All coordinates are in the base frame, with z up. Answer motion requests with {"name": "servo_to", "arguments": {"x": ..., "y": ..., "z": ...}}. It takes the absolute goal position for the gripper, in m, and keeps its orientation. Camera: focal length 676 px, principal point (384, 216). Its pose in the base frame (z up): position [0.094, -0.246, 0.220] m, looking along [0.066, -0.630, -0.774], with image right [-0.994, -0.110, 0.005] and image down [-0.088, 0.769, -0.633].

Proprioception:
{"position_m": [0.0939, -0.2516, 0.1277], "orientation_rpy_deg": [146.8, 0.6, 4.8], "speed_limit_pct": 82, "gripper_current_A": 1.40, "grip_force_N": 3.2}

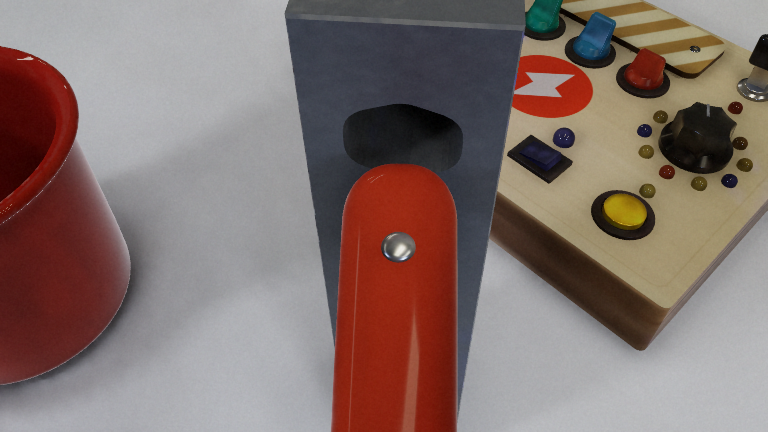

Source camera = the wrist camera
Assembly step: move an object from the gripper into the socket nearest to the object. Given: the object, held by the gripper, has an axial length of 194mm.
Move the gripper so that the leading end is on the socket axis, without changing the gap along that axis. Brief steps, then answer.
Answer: Now at [0.0939, -0.2516, 0.1277]
Move by [0.0004, 0.0000, -0.0004]
x: 0.0939 + 0.0004 = 0.0943
y: -0.2516 + 0.0000 = -0.2516
z: 0.1277 - 0.0004 = 0.1273
Answer: {"name": "servo_to", "arguments": {"x": 0.0943, "y": -0.2516, "z": 0.1273}}
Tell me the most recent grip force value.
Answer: 3.2 N
